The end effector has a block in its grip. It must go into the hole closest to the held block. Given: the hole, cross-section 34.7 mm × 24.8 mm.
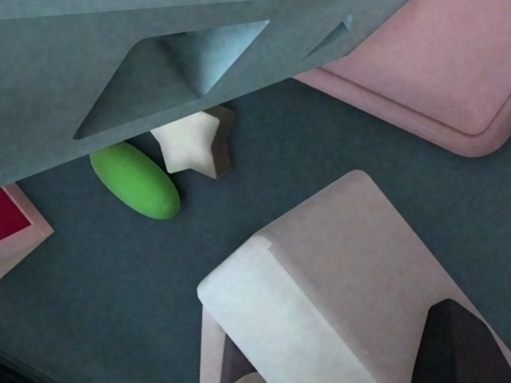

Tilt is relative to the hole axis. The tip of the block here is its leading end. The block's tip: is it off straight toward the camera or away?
Away, by 7°.
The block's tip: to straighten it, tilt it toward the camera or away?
Toward, by 7°.
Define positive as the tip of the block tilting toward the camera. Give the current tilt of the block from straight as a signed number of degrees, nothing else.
-7
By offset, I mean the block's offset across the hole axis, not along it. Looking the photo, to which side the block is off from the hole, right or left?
Left
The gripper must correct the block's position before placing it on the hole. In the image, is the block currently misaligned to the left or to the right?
To the left
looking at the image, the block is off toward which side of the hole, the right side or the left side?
the left side
